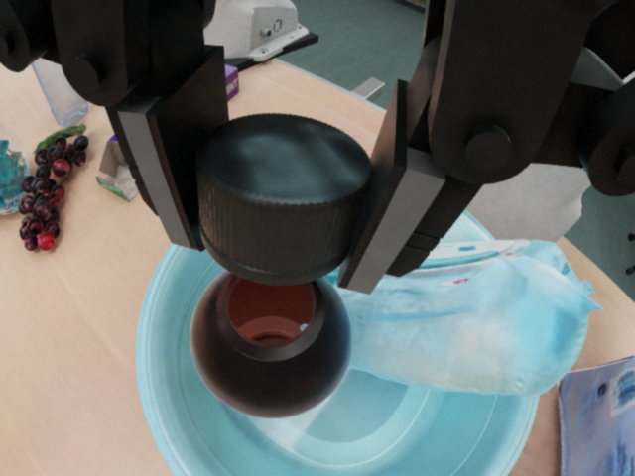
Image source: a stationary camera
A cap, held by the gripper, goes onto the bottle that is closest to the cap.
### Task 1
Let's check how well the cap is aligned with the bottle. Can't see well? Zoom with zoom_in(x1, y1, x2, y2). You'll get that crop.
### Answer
zoom_in(20, 40, 400, 420)
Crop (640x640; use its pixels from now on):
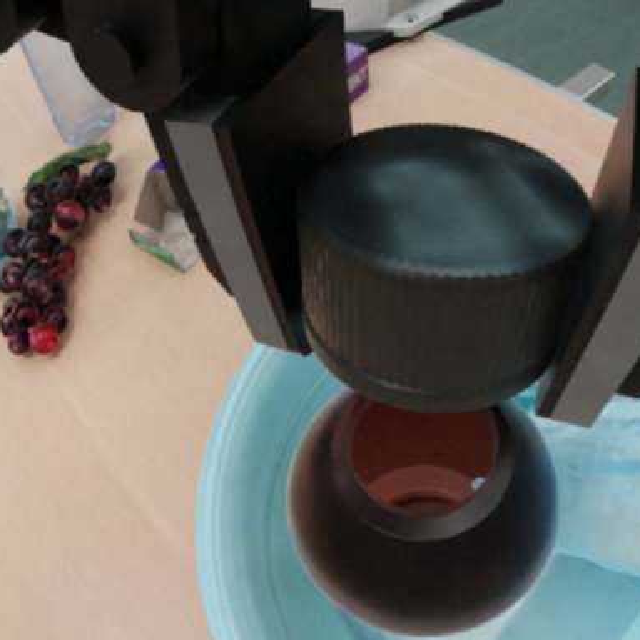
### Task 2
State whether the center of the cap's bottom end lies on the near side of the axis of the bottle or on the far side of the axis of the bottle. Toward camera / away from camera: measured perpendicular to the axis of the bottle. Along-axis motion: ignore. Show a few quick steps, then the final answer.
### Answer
Bottom at (433, 308), bottle at (422, 448)
Gap along the axis ≈ 36.1 mm
Pushed straight on, it lands at (428, 421)
Its miss has a component of 27.5 px to the far side
Scale that way ≈ 5.33 px/mm
Offset = 27.5 / 5.33 = 5.2 mm
Answer: Far side
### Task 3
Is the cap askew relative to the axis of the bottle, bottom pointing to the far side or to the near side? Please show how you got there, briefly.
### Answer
If it were straight, the cap would be seen about 33° from end-on
It's seen about 47° from end-on
Its top leans 47 - 33 = 14° to the far side, so its bottom points to the near side
Answer: Near side
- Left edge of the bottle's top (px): (329, 445)
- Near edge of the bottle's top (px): (421, 540)
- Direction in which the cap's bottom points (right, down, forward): [-0.17, 0.70, 0.70]
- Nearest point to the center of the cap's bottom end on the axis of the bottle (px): (423, 346)
